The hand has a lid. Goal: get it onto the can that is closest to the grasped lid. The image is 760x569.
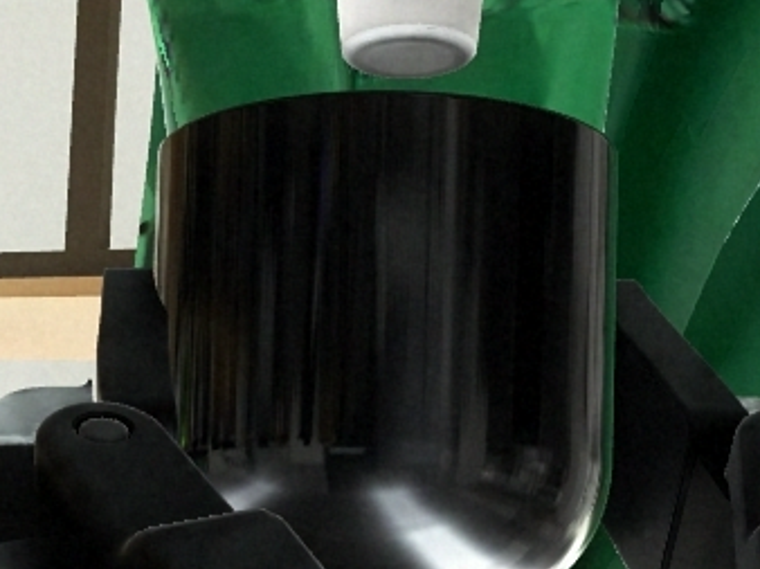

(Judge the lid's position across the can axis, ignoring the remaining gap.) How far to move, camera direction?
3.8 mm toward the camera.

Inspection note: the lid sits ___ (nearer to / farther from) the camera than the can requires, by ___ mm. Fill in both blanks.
Farther from, 3.8 mm

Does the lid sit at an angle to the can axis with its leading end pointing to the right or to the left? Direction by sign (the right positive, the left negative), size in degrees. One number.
0

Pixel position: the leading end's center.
(382, 164)

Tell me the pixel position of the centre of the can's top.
(408, 58)

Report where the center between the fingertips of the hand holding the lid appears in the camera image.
(356, 331)

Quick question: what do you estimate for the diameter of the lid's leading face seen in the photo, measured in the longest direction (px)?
460 px

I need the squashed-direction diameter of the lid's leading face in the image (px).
130 px

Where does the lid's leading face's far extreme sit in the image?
(383, 218)

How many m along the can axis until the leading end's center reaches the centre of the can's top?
0.0116 m

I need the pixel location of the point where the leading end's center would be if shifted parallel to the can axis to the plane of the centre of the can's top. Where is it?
(384, 70)
